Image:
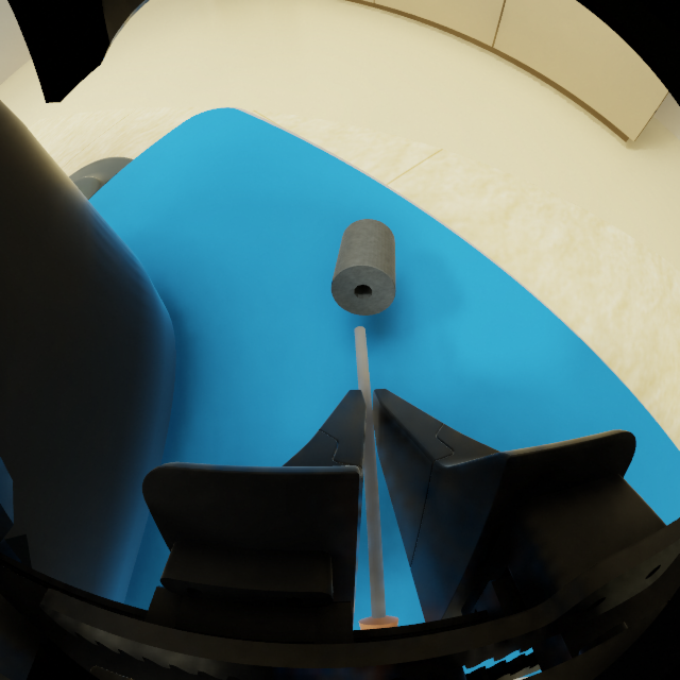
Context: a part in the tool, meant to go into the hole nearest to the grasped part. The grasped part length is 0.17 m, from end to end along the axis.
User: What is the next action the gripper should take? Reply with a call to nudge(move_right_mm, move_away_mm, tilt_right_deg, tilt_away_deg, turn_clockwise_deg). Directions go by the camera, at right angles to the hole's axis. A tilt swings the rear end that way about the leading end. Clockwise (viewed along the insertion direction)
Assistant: nudge(-0.2, -4.3, -9, -10, 0)
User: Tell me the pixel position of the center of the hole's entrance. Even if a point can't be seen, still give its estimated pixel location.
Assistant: (363, 291)
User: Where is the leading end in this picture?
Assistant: (359, 328)
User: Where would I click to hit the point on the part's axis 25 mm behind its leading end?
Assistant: (364, 386)
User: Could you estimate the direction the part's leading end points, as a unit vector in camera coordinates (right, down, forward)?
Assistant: [-0.04, -0.84, 0.54]
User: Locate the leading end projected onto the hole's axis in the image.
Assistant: (359, 320)
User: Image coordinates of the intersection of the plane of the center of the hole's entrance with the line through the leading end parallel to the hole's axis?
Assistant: (362, 299)
